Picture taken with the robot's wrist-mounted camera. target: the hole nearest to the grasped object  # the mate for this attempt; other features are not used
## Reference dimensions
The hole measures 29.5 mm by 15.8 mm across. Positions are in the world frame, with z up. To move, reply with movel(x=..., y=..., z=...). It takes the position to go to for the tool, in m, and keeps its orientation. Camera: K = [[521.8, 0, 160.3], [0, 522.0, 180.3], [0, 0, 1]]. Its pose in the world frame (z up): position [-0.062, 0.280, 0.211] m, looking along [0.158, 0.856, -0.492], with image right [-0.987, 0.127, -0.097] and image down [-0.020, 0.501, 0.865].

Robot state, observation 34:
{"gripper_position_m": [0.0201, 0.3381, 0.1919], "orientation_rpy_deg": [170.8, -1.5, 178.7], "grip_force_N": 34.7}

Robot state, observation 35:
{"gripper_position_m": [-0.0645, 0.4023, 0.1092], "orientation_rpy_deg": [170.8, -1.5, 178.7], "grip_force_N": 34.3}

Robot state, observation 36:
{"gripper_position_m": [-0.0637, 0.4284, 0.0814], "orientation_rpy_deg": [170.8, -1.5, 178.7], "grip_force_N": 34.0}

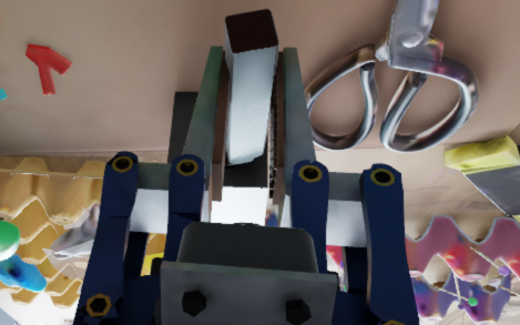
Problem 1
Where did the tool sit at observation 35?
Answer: [-0.0645, 0.4023, 0.1092]
